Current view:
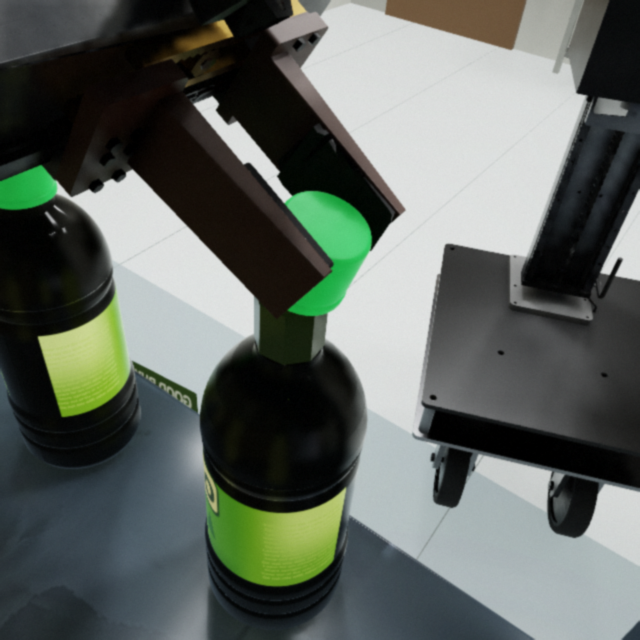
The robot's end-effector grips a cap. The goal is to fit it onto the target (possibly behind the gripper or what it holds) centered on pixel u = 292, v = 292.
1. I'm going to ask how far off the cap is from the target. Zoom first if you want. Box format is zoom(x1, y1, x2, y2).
zoom(240, 200, 400, 360)
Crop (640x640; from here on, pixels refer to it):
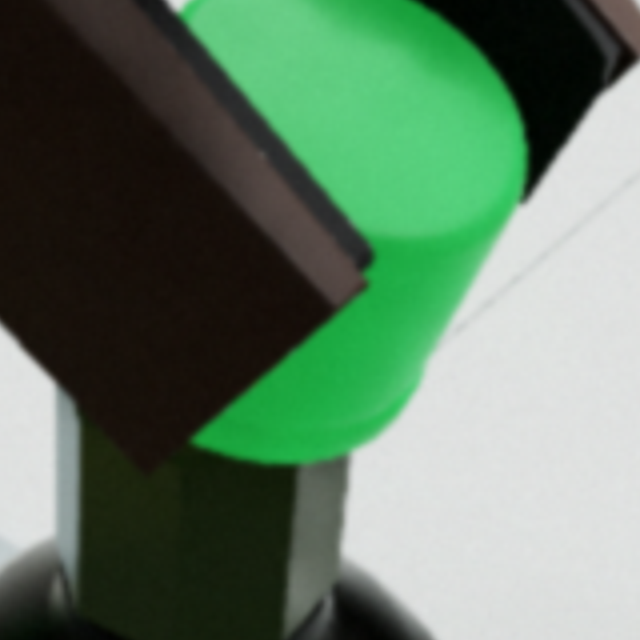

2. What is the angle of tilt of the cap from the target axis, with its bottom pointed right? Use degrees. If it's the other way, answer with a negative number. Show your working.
Bottom at (241, 311)
20 mm back along its center line: (330, 143)
If it were straight, that would be at (257, 100)
The difference has a component of 75.7 px right
At about 13.45 px/mm, that's 75.7 / 13.45 = 5.6 mm
Its back end leans asin(5.6 / 20) = 16° that way, so its bottom points left
=> -16

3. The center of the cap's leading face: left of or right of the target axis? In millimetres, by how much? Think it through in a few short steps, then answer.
Bottom at (241, 311), target at (208, 369)
Gap along the axis ≈ 6.7 mm
Pushed straight on, it lands at (237, 376)
Its miss has a component of 28.9 px right
Scale that way ≈ 12.23 px/mm
Offset = 28.9 / 12.23 = 2.4 mm
=> 2.4 mm right

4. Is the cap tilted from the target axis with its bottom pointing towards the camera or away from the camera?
Away
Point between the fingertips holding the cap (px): (402, 242)
